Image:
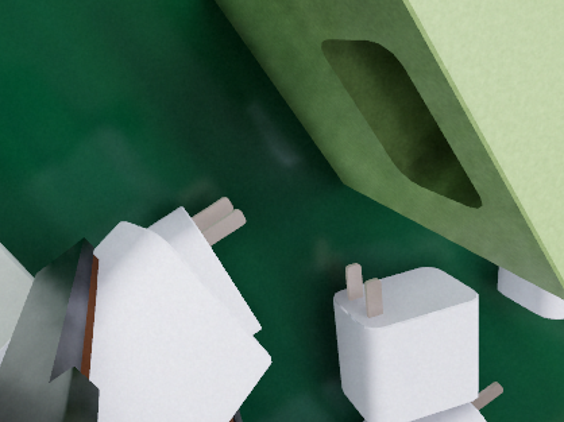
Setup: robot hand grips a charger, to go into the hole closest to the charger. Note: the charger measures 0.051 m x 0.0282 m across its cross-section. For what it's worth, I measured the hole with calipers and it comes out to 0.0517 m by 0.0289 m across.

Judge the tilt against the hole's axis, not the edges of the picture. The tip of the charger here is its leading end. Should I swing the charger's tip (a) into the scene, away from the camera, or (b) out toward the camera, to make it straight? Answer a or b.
b

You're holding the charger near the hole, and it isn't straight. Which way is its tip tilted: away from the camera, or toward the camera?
away

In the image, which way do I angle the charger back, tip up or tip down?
Tip down

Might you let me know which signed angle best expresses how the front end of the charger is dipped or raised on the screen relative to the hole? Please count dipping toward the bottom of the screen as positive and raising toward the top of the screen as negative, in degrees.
-10°

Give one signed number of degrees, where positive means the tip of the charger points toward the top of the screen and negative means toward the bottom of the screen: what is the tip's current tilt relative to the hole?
10

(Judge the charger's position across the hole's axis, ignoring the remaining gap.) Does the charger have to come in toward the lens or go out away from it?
in

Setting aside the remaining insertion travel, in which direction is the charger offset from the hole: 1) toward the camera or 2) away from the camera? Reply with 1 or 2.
2
